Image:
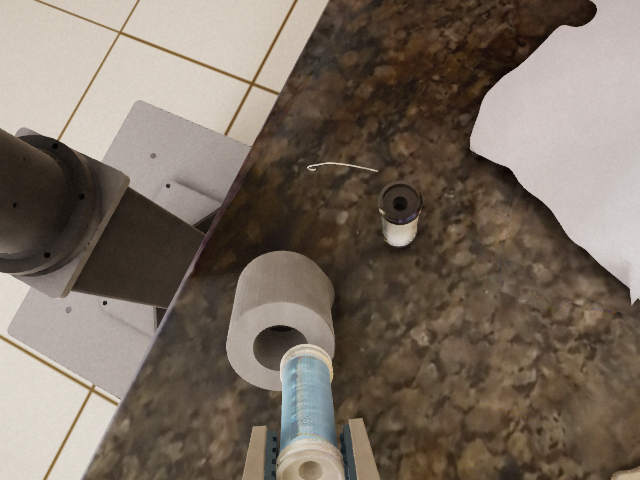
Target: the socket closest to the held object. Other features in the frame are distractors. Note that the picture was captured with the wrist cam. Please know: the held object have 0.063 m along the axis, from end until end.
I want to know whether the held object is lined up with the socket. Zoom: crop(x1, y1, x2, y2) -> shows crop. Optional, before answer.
crop(200, 230, 450, 480)
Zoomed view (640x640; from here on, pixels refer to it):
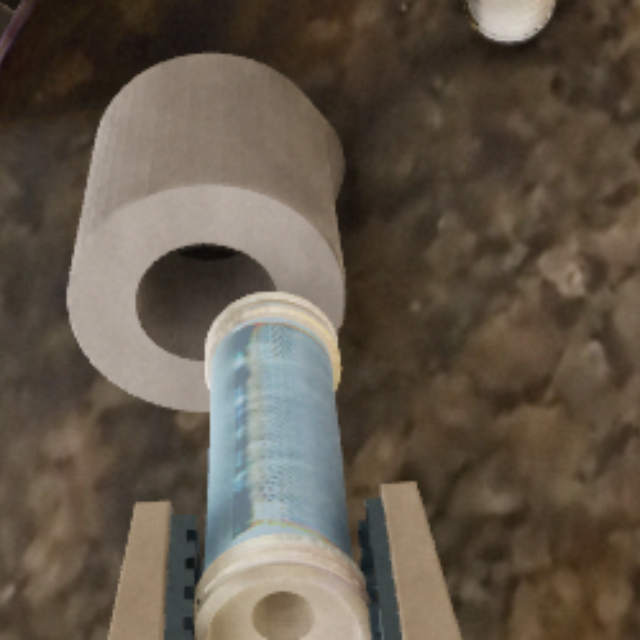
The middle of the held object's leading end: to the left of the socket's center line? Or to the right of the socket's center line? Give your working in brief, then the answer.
Leading end at (272, 348), socket at (207, 303)
Gap along the axis ≈ 12.2 mm
Pushed straight in, it lands at (269, 301)
Its miss has a component of 62.3 px to the right
Scale that way ≈ 6.17 px/mm
Offset = 62.3 / 6.17 = 10.1 mm
Answer: right
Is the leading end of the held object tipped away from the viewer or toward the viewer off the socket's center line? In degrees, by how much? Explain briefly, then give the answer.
If it were straight, the held object would be seen about 38° from end-on
It's seen about 31° from end-on
Its rear end leans 38 - 31 = 7° toward the viewer, so its leading end points away from the viewer
Answer: 7° away
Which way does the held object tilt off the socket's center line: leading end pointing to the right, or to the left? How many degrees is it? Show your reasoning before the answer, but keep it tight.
Leading end at (272, 348)
50 mm back along its center line: (281, 574)
If it were straight, that would be at (285, 612)
The difference has a component of 4.1 px to the left
At about 8.45 px/mm, that's 4.1 / 8.45 = 0.5 mm
Its rear end leans asin(0.5 / 50) = 1° that way, so its leading end points to the right
Answer: 1° right
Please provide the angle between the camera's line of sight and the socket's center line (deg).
36
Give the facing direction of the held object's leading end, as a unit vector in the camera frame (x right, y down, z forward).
[-0.05, -0.30, 0.95]
